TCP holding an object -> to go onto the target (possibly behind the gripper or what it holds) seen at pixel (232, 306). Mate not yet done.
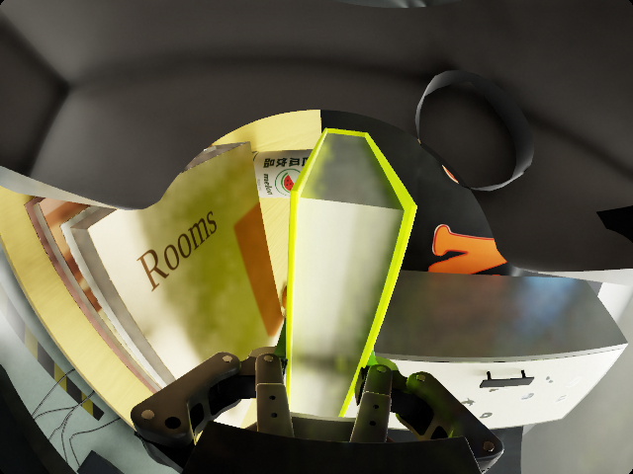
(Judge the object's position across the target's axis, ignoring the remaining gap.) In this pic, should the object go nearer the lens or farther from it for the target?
Nearer
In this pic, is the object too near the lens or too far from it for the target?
Too far
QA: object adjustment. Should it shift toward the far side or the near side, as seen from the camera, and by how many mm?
Near side, 8 mm
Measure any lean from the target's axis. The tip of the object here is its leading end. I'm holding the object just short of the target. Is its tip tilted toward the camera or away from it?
Toward the camera.
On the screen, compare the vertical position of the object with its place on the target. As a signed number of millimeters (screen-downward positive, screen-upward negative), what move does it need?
+19 mm
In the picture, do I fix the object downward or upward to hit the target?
Fix it downward in the picture.
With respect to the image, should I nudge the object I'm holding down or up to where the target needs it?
down
